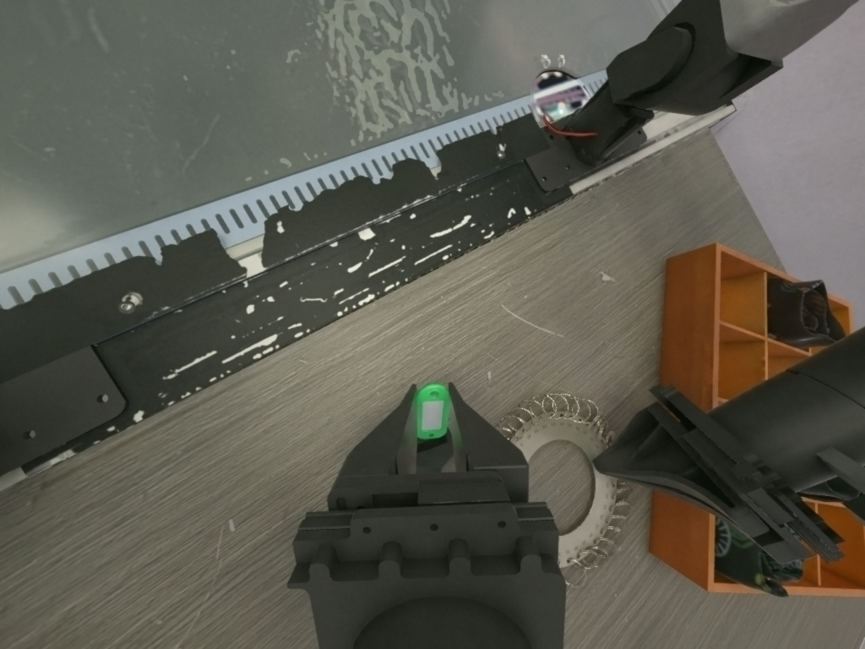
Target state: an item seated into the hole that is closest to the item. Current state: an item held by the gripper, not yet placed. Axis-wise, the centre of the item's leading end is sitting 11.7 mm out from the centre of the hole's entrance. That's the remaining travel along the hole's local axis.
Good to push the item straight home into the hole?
Not yet. Swing the item's tail end 5° left, pivoting on its leading end. Twist it 12° counterclockwise, as seen from its tail end. Shift the item 3 mm away from the camera. Then push it straight in.
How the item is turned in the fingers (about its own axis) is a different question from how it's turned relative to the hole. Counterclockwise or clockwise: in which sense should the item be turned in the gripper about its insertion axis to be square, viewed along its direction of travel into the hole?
Clockwise
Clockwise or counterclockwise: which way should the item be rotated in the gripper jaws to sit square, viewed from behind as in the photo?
Clockwise
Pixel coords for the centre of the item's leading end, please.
(430,437)
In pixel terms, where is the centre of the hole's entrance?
(430,444)
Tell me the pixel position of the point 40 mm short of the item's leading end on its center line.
(433,396)
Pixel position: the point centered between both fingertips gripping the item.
(434,391)
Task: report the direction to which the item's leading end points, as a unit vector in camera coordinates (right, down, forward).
[-0.04, 0.86, 0.50]
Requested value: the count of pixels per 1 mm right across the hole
1.3
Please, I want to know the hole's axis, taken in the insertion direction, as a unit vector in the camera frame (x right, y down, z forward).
[0.05, 0.86, 0.50]
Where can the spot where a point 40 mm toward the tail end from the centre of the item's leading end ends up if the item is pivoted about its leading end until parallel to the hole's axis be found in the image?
(427,396)
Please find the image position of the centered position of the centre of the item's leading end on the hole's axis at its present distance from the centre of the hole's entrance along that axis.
(429,434)
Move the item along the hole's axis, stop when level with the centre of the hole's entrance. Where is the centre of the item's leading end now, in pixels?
(431,447)
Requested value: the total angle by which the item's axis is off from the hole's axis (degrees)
5°
